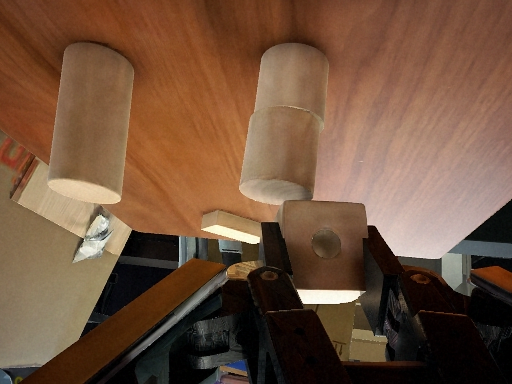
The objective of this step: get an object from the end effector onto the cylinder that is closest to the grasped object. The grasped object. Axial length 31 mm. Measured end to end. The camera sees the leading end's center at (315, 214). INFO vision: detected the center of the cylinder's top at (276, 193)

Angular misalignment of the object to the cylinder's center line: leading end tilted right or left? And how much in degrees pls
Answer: 6° left

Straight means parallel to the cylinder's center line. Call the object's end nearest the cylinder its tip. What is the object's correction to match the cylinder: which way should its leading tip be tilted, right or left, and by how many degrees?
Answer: Right, 6 degrees

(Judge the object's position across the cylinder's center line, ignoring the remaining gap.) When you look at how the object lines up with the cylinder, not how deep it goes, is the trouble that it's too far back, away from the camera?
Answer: No

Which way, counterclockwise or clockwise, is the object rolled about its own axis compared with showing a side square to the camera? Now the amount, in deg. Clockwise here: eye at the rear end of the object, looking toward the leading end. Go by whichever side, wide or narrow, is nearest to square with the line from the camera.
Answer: 13° clockwise

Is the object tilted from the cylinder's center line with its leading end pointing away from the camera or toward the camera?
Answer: away

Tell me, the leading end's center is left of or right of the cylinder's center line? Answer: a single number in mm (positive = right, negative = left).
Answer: 15.3

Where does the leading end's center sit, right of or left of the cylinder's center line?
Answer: right
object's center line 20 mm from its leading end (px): (317, 267)
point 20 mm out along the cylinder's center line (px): (270, 244)
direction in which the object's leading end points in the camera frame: [0.01, -0.93, 0.37]
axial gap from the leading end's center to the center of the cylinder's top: 7.7 mm
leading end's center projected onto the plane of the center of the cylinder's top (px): (316, 194)
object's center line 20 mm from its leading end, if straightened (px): (310, 267)
